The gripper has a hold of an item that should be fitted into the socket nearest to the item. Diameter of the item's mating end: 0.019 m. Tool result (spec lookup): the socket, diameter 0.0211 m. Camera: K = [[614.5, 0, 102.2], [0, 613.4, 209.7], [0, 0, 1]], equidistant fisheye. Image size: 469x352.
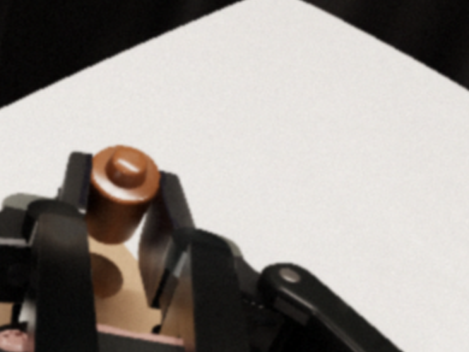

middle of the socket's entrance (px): (91, 274)
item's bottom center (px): (109, 221)

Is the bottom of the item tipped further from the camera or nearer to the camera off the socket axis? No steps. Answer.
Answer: further

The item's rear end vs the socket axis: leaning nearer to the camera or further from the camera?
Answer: nearer
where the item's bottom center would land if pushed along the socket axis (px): (91, 274)
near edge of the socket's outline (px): (83, 296)
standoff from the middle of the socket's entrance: 23.0 mm
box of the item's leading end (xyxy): [80, 197, 137, 245]
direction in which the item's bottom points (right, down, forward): [-0.17, 0.55, 0.82]
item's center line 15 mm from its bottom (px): (119, 192)
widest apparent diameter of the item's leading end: 57 px
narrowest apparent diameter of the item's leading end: 47 px
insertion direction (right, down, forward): [-0.24, 0.75, 0.61]
